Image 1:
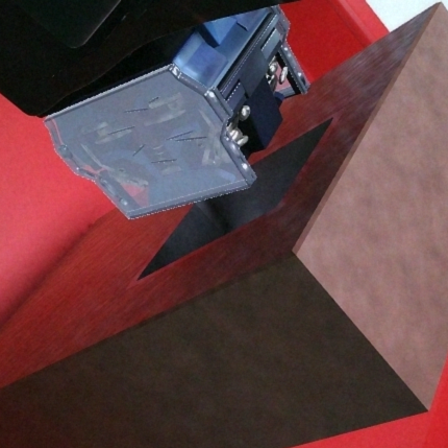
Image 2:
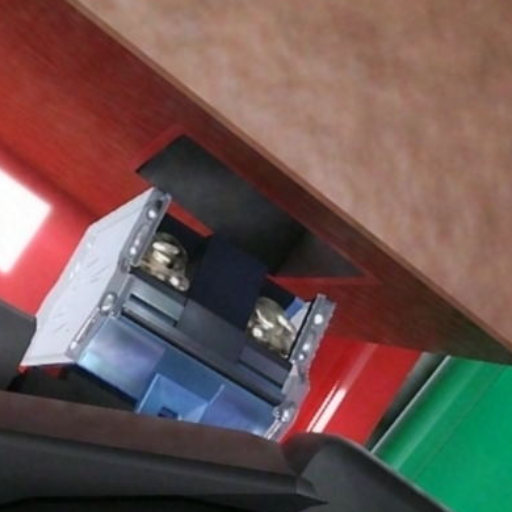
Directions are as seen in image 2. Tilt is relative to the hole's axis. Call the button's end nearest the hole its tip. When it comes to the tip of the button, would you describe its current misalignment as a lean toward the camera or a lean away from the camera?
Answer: Away
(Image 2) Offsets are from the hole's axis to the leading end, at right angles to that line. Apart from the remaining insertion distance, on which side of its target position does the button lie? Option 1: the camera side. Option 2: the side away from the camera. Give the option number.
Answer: 1
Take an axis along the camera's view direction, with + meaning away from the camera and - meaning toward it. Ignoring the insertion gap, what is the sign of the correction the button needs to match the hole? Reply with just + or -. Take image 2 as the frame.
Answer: +
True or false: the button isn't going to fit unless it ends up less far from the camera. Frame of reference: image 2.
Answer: False
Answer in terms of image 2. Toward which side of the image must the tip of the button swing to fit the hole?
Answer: Right
